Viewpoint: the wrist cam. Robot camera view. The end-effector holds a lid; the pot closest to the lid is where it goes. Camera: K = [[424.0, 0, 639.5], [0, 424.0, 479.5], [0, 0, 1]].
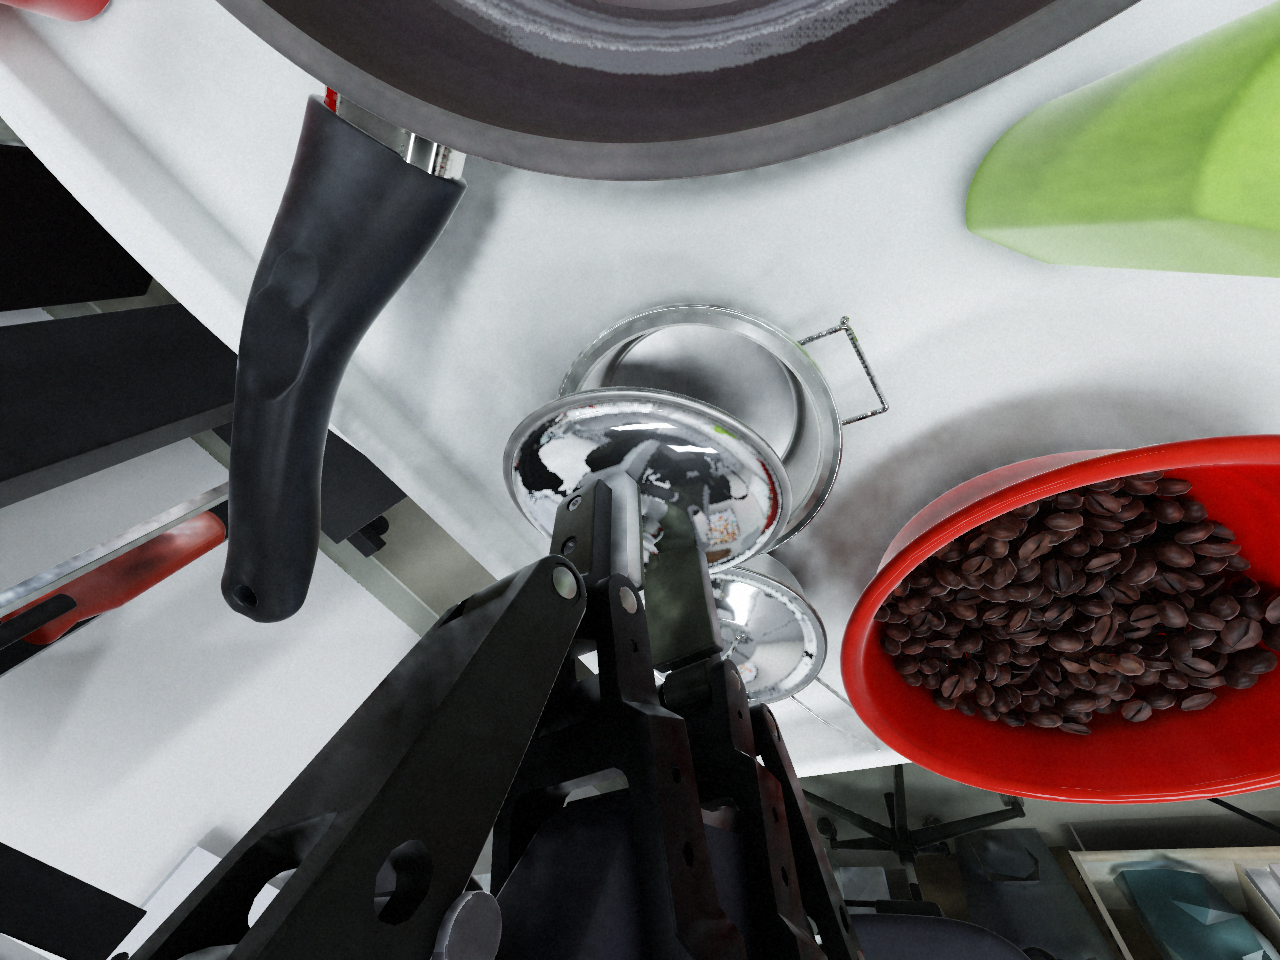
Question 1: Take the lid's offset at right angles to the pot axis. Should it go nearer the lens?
Yes
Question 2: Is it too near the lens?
No
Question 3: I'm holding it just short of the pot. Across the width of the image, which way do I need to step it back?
To the right.
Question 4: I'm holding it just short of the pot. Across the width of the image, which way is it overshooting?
To the left.
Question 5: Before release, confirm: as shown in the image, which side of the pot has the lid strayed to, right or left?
Left
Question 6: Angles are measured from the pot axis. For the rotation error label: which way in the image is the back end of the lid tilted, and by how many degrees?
Right, 7°
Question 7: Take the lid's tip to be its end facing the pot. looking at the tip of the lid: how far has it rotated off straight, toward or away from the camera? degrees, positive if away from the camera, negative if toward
-17°
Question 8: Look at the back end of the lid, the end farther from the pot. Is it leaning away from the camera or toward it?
Away
